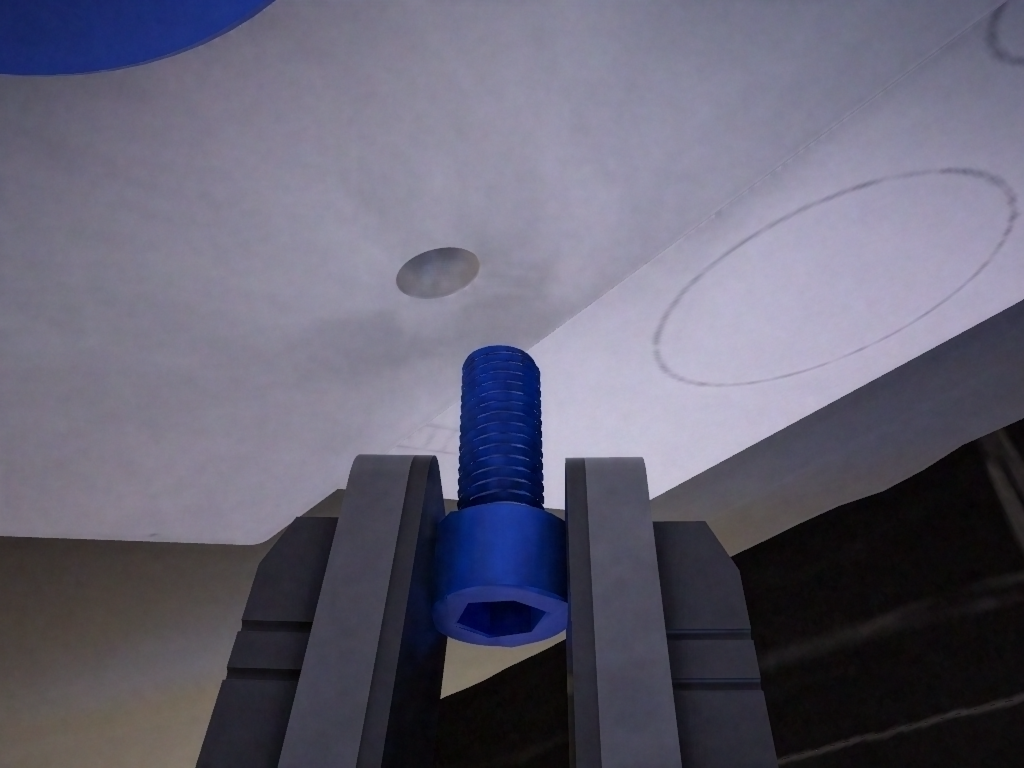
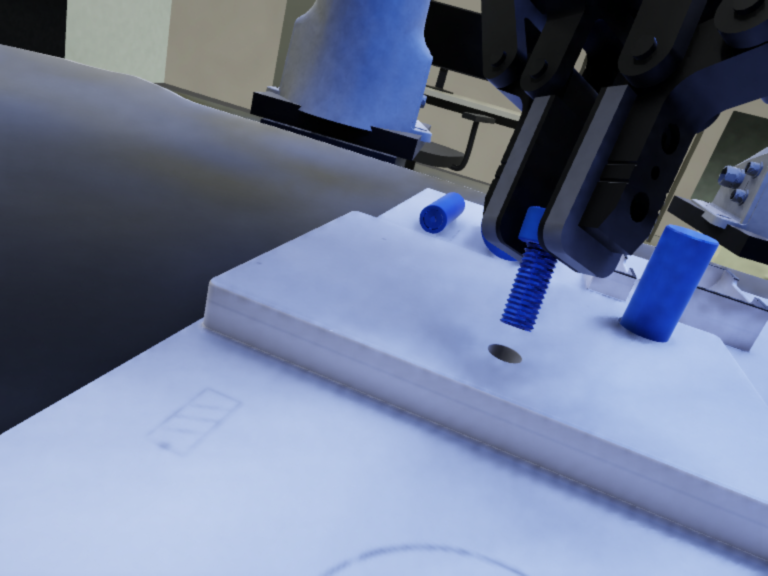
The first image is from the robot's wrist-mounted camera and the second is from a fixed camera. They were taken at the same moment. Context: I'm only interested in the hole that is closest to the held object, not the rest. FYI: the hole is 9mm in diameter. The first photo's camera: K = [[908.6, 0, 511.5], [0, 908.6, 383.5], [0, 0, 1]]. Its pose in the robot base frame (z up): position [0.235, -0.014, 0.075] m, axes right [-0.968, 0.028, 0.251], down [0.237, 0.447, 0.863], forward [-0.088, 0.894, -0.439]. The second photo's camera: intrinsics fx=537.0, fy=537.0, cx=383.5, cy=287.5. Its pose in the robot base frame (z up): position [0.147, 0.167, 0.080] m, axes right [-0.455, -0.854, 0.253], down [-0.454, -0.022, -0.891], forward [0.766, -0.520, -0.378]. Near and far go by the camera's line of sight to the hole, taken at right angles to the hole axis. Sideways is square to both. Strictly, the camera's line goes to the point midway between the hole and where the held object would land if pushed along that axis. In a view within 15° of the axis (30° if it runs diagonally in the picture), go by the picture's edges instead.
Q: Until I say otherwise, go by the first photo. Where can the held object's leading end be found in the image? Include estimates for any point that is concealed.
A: [501, 369]

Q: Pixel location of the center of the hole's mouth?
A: [438, 274]

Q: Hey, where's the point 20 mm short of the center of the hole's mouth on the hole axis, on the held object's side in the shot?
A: [483, 441]

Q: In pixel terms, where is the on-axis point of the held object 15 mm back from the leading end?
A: [501, 489]

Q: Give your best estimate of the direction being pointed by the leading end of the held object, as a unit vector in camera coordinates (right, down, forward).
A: [-0.01, -0.78, 0.63]

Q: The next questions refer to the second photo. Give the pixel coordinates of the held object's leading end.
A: [515, 326]

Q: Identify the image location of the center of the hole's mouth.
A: [504, 353]

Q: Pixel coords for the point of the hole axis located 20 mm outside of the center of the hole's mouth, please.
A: [532, 284]

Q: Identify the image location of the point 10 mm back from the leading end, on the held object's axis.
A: [529, 287]

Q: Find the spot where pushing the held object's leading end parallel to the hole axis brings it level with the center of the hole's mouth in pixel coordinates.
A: [501, 362]

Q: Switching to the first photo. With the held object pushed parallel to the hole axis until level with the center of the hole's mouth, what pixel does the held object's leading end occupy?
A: [478, 289]

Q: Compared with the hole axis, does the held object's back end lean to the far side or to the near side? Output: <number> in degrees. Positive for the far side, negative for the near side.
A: -14

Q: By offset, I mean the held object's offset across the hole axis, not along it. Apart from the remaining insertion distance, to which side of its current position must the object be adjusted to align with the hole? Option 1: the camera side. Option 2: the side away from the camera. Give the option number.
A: 1
